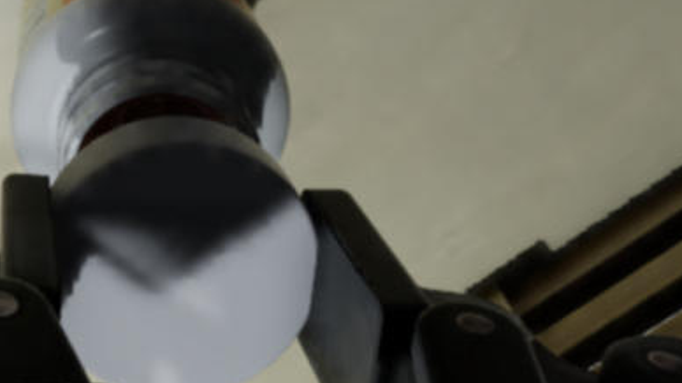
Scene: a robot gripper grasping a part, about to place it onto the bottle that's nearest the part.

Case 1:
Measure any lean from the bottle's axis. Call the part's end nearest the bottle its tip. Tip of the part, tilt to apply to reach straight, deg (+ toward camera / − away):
3°
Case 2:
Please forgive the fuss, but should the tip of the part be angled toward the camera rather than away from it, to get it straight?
Yes
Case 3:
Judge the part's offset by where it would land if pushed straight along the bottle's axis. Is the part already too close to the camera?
Yes
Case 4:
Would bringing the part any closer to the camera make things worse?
Yes
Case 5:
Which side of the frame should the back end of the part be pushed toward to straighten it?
Left
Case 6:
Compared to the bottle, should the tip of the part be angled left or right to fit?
Right.
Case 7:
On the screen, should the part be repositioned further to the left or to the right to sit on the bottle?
It should be repositioned further to the right.
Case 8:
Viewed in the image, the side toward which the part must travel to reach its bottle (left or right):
Right
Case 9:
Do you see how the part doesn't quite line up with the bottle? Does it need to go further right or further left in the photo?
It needs to go further right.
